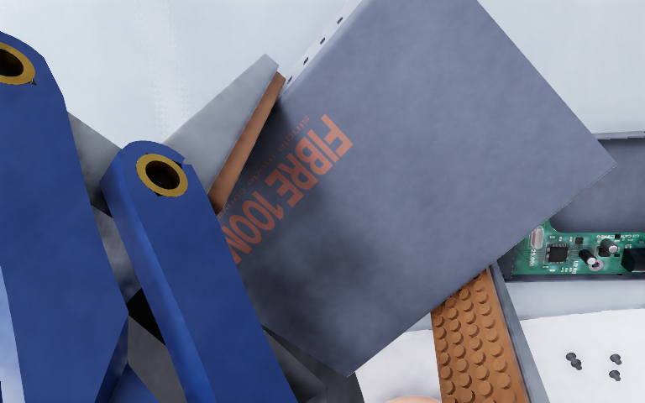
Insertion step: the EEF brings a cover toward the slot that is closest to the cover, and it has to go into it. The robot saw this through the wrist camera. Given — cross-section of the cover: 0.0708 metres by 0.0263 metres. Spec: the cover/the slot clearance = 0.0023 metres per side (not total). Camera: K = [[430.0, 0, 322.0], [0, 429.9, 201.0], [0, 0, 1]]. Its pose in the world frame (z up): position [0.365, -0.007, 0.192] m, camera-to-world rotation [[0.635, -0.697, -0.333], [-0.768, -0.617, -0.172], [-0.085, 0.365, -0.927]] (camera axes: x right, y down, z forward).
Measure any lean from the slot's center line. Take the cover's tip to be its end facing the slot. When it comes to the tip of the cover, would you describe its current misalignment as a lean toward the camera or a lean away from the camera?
Away
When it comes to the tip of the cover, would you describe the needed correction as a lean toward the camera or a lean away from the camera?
Toward
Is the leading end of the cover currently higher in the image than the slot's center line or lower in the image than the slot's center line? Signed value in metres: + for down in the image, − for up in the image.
-0.008
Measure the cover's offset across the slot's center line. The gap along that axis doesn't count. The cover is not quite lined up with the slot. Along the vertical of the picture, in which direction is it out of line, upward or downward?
Upward
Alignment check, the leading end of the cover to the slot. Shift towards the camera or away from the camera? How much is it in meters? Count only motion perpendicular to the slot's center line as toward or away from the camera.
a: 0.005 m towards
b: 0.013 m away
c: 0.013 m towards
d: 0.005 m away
c
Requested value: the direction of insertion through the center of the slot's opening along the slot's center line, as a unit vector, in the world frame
[-0.99, 0.13, 0.00]
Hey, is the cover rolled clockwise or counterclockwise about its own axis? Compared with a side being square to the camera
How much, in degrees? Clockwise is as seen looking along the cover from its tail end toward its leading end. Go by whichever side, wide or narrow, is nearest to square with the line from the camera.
23 degrees counterclockwise
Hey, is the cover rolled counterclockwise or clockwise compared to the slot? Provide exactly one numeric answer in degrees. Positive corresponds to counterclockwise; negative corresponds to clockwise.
8
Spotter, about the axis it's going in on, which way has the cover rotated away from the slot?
Counterclockwise
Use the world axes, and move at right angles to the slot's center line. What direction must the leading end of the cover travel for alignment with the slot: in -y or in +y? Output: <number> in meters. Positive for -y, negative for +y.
0.003
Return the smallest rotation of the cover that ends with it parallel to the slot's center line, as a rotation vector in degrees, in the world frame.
[0, 0, -5]
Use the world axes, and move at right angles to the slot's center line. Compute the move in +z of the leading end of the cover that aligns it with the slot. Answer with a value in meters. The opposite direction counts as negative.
0.015
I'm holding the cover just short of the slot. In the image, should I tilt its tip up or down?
Up
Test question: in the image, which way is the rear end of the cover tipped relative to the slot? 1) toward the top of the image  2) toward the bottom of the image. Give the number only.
1
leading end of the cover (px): [262, 292]
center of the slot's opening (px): [235, 348]
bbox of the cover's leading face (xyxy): [148, 206, 348, 379]
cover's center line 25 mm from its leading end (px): [315, 240]
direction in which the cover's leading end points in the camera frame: [-0.67, 0.67, 0.32]
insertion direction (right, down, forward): [-0.73, 0.61, 0.31]
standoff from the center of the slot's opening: 0.010 m
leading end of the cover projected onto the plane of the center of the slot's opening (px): [241, 309]
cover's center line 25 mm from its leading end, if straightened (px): [321, 245]
